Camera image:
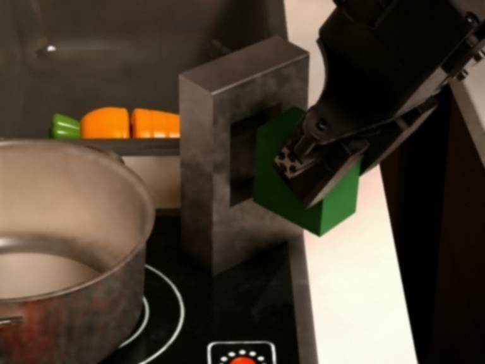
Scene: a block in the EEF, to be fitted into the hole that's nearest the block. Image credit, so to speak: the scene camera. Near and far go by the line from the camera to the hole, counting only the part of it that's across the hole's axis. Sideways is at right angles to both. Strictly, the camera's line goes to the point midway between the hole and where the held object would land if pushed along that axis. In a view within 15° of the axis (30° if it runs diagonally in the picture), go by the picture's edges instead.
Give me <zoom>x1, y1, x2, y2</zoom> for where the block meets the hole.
<zoom>200, 70, 420, 290</zoom>
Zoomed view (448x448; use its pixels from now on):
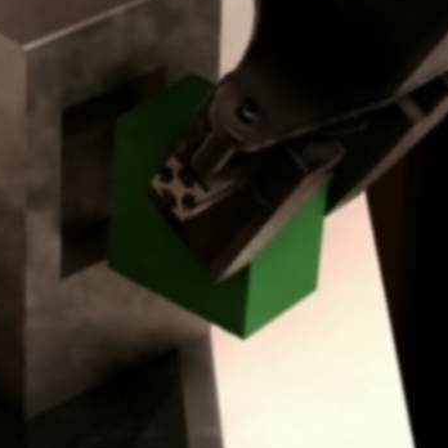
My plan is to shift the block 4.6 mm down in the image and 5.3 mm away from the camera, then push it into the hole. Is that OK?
No. That move goes the wrong way. Swing the block's back end 4° down in the image and 9° towards the camera, pivoting on its leading end. Move the block 4.6 mm down in the image and 5.3 mm towards the camera. Then push it straight in.
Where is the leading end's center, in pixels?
(149, 170)
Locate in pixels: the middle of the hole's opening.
(113, 173)
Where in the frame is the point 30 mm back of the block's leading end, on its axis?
(259, 226)
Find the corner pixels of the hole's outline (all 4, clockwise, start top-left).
(61, 110), (166, 65), (162, 233), (60, 280)
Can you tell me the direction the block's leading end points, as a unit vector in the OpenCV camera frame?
[-0.76, -0.40, 0.51]
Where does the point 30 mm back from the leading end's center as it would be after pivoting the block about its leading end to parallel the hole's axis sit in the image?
(244, 227)
